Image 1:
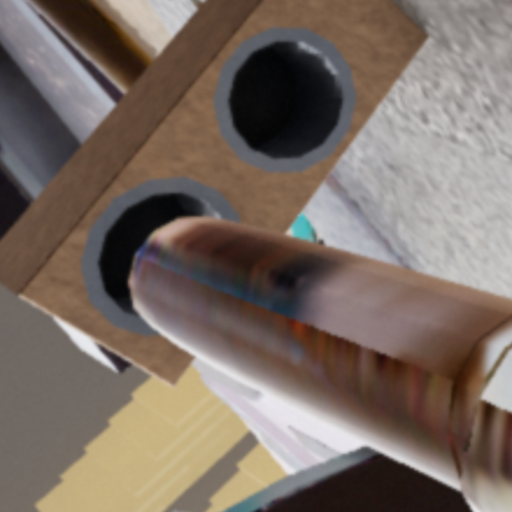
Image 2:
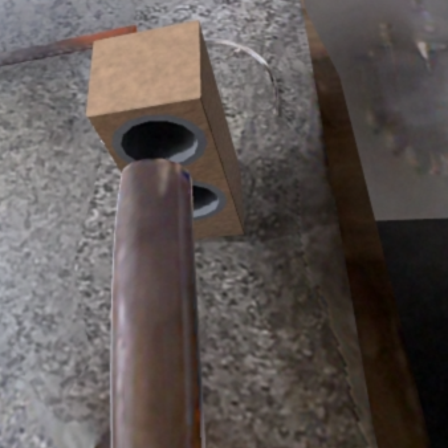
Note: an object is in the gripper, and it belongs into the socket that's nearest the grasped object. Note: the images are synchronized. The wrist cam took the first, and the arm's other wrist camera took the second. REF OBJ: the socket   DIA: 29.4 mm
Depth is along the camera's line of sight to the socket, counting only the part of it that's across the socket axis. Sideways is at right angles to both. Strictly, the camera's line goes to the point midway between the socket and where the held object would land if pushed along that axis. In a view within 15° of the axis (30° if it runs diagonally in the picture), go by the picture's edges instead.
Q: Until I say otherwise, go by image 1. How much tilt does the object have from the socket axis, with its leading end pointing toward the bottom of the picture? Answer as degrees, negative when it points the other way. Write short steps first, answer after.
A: Leading end at (189, 274)
50 mm back along its center line: (287, 315)
If it were straight, that would be at (288, 318)
The difference has a component of 2.2 px toward the top of the picture
At about 5.73 px/mm, that's 2.2 / 5.73 = 0.4 mm
Its tail end leans asin(0.4 / 50) = 0° that way
Final answer: 0
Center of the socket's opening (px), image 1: (167, 256)
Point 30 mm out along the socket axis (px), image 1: (217, 277)
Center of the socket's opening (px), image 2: (159, 144)
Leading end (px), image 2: (155, 176)
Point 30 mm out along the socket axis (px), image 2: (157, 213)
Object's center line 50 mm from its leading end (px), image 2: (154, 308)
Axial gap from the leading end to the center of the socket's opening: 15.5 mm
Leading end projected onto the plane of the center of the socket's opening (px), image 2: (156, 142)
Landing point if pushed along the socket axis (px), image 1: (164, 263)
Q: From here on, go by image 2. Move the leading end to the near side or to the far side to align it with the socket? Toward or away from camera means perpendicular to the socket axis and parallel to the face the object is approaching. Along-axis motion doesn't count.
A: Far side
